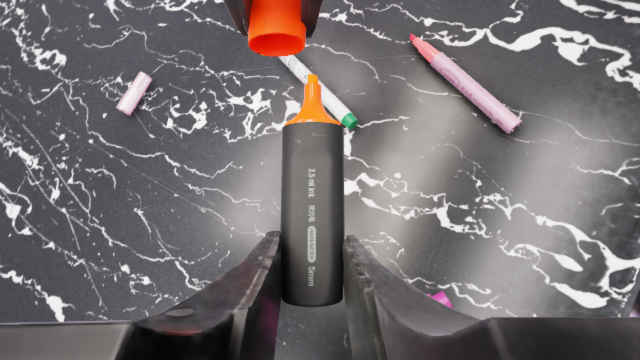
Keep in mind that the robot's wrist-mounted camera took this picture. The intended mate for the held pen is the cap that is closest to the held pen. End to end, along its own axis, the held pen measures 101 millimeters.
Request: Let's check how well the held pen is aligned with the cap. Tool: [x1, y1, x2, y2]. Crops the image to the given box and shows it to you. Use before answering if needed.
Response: [240, 0, 430, 190]
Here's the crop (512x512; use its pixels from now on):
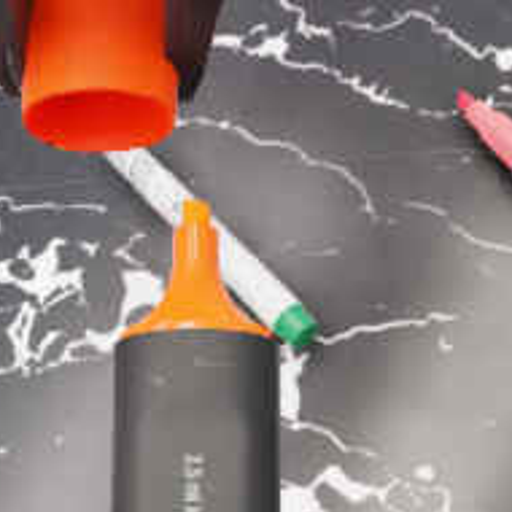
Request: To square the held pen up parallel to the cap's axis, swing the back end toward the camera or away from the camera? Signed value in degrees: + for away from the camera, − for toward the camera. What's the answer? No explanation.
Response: -4
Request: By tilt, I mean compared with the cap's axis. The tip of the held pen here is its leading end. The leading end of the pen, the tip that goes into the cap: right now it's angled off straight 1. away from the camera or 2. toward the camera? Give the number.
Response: 2
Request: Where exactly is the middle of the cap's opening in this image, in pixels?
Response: (99, 121)
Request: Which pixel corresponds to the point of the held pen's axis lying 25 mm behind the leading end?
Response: (195, 335)
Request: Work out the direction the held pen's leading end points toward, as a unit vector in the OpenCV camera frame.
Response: [0.00, -0.97, 0.23]
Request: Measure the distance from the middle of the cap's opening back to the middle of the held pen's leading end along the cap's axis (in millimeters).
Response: 14.1
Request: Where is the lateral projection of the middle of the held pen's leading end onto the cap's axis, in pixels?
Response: (95, 191)
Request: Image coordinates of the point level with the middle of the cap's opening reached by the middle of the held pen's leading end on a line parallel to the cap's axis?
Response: (196, 129)
